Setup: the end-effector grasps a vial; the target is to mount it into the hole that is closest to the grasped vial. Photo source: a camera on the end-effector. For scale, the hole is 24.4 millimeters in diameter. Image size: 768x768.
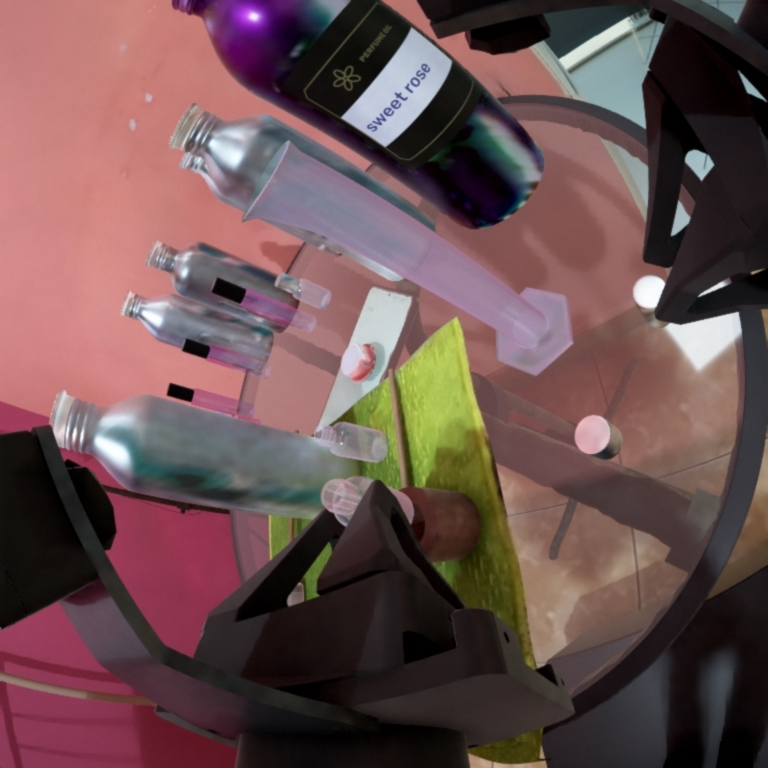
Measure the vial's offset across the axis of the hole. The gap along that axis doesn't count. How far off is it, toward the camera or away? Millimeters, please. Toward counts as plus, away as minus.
-2.7 mm
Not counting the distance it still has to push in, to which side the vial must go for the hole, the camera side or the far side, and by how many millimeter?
To the camera side, 2.7 mm.
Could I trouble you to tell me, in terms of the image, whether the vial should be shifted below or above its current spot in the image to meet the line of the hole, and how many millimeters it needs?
Below, 5.5 mm
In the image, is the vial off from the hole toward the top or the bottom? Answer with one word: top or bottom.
top
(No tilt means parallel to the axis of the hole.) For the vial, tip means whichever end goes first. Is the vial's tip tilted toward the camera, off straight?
No.
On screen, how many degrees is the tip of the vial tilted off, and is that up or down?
6°, down
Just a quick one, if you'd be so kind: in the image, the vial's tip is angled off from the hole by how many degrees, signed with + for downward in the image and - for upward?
+6°
